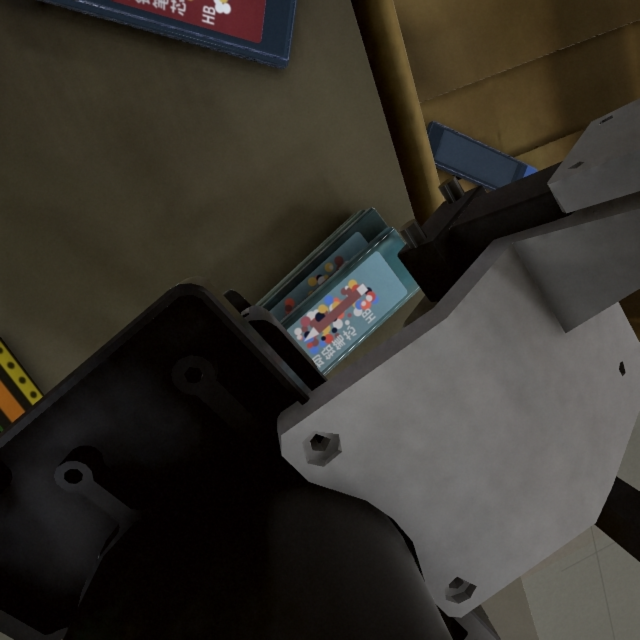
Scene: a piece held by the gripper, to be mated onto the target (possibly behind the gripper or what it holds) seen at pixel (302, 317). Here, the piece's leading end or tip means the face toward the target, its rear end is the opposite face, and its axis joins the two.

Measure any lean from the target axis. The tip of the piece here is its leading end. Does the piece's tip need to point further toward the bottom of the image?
No

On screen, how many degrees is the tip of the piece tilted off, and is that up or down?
3.3°, down

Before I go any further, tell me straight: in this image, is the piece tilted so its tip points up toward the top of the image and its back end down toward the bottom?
No

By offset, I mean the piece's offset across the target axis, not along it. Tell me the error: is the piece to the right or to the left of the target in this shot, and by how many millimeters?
To the right, 3.7 millimeters

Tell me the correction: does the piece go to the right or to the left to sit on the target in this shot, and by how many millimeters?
To the left, 3.7 millimeters

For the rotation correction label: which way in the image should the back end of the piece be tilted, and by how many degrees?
Left, 3.3°

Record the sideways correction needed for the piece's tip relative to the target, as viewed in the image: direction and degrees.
Right, 3.3°

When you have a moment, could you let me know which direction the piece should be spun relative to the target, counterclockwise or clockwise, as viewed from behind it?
Counterclockwise

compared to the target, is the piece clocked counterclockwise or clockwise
clockwise

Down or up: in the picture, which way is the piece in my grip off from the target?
down

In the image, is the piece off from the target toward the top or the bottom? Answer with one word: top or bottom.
bottom
